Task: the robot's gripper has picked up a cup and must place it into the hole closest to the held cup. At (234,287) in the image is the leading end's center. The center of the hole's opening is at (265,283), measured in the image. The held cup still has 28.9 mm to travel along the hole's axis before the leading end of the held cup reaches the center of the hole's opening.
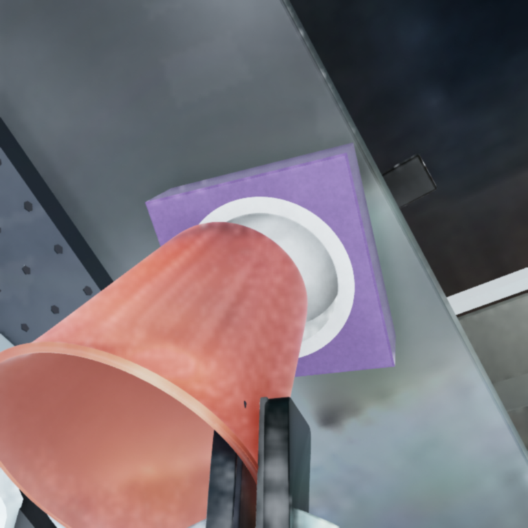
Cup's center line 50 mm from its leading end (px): (175,381)
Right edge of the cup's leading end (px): (308,298)
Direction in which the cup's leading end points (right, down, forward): [0.30, -0.51, 0.80]
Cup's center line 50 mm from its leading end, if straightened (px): (181,357)
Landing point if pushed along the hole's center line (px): (254,260)
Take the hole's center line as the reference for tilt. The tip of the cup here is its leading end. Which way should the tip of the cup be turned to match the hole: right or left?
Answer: Left
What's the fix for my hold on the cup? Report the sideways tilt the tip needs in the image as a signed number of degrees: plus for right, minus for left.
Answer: -4°
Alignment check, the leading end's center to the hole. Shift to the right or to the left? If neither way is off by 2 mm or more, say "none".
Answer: Right
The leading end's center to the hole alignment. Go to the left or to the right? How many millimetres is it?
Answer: Right, 4 mm
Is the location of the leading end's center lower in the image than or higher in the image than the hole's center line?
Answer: Higher
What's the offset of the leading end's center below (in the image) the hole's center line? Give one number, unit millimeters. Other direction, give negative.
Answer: -10
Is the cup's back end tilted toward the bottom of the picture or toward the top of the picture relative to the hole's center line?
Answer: Down
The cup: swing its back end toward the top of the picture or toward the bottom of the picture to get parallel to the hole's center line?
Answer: Up
